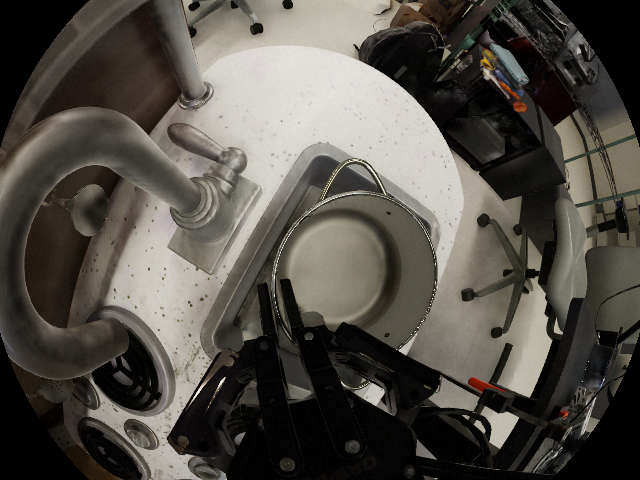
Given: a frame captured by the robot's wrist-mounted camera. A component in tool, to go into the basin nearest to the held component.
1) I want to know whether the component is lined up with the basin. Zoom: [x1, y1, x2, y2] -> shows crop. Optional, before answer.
[80, 90, 470, 480]
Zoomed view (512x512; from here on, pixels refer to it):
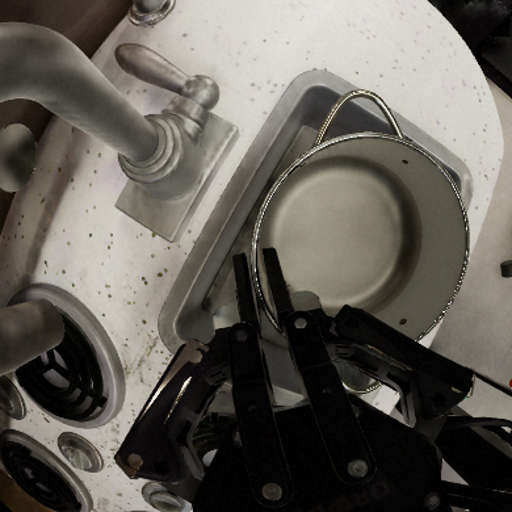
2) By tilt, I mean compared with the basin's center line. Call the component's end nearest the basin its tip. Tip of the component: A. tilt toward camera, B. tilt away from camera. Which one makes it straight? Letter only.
B
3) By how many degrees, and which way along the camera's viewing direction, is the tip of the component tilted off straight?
3° toward the camera
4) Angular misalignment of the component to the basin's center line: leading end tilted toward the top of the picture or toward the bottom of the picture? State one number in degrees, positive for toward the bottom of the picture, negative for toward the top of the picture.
-6
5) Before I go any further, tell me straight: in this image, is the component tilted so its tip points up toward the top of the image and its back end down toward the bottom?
Yes
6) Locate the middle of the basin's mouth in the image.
(335, 254)
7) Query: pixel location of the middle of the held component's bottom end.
(340, 239)
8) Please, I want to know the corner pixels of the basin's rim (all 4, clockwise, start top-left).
(313, 77), (466, 178), (351, 410), (168, 334)
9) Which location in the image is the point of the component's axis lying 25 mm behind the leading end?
(352, 245)
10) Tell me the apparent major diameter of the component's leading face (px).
142
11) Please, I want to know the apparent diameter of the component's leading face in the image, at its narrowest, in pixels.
134
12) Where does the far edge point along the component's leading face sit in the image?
(401, 253)
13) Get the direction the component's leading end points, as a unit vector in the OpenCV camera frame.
[-0.23, -0.01, 0.97]
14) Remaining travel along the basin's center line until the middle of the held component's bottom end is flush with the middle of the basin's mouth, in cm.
Hard to tell from this far: roughly 0.00 to 1.30 cm. A closer look would settle it.
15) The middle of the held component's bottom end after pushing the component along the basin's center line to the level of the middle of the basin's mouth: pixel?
(337, 239)
